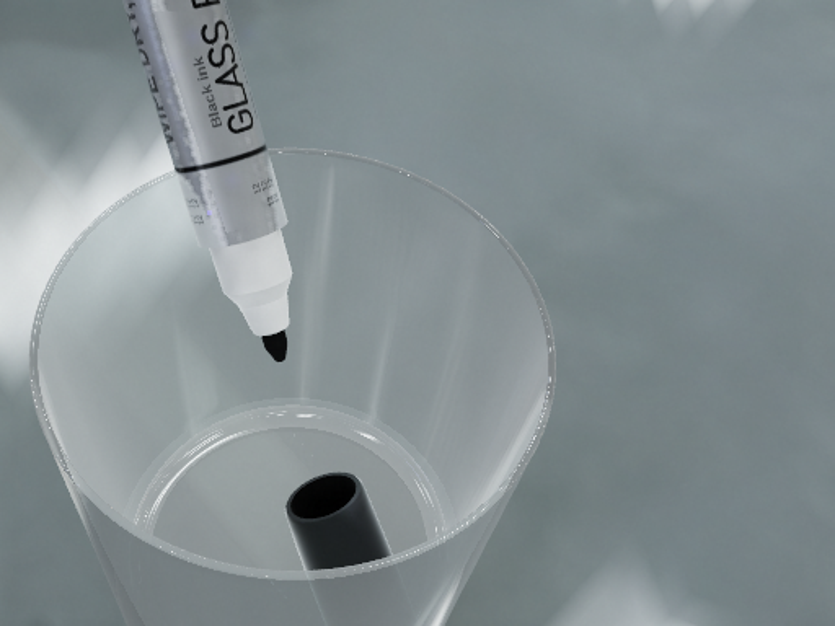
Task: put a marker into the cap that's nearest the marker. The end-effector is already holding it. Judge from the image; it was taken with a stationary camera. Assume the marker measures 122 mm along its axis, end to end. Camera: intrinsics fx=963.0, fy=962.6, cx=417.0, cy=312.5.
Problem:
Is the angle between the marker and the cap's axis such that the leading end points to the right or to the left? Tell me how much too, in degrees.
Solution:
4° left
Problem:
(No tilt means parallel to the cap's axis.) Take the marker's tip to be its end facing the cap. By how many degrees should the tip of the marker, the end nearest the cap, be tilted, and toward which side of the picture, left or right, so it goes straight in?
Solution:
4° to the right
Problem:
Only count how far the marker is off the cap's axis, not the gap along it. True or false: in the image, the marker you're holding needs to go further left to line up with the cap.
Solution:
True
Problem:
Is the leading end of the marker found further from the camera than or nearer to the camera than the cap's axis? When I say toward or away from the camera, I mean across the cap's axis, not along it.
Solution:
Nearer
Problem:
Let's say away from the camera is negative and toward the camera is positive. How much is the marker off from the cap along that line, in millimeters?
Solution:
+3 mm
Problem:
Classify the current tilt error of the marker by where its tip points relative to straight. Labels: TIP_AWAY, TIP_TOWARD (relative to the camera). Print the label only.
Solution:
TIP_TOWARD
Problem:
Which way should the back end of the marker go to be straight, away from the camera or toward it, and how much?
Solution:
Toward the camera, 6 degrees.
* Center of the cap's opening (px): x=323, y=496
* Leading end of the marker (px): x=281, y=361
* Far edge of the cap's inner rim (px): x=316, y=479
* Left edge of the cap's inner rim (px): x=290, y=509
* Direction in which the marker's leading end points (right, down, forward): [0.22, 0.92, 0.31]
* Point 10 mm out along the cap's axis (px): x=307, y=454
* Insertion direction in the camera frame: [0.27, 0.87, 0.41]
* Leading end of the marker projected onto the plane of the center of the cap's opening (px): x=334, y=500
